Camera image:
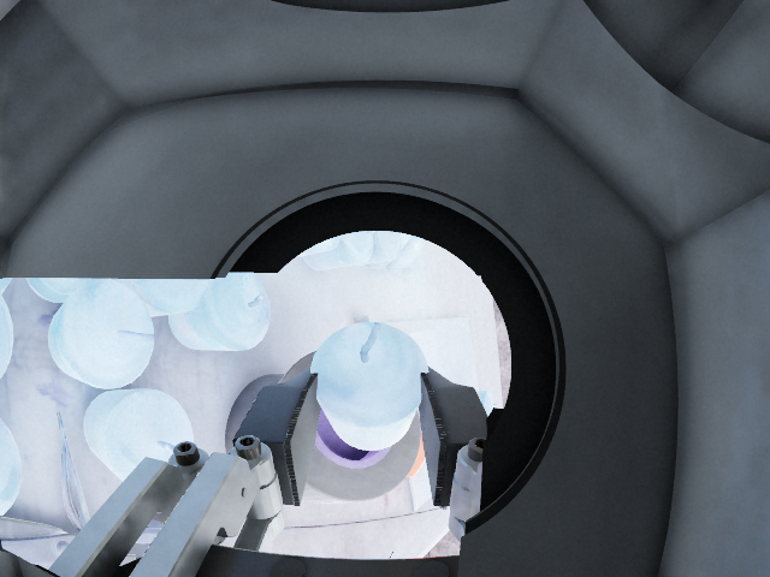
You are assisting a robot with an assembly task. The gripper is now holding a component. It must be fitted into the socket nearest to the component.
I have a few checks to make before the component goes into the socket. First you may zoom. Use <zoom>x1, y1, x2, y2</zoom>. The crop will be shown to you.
<zoom>280, 227, 630, 577</zoom>
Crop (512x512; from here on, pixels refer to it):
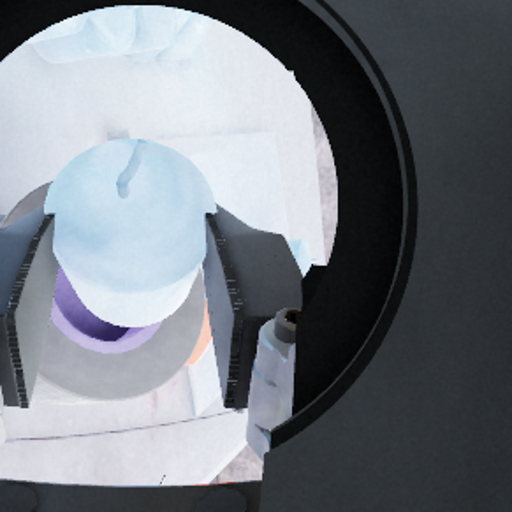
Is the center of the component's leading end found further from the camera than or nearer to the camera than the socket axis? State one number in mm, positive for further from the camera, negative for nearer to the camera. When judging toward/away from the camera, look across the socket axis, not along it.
1.6
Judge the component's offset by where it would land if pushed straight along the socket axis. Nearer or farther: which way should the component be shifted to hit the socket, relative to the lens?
Nearer
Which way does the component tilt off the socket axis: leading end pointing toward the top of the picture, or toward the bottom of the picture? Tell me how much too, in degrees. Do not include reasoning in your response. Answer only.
down, 18 degrees
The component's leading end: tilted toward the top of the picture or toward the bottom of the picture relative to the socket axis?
down
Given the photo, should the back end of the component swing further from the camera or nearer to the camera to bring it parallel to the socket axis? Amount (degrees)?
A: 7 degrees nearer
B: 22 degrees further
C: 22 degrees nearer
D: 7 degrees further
B
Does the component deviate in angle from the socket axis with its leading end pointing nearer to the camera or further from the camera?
further
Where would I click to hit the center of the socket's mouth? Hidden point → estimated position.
[107, 283]
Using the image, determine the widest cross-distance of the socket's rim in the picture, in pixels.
118 px
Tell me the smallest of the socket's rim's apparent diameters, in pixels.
104 px
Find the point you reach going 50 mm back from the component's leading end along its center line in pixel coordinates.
[129, 188]
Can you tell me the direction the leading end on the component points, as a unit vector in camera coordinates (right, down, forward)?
[-0.02, 0.62, 0.78]
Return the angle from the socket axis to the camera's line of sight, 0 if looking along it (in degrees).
29 degrees
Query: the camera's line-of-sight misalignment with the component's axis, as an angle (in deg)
20 degrees
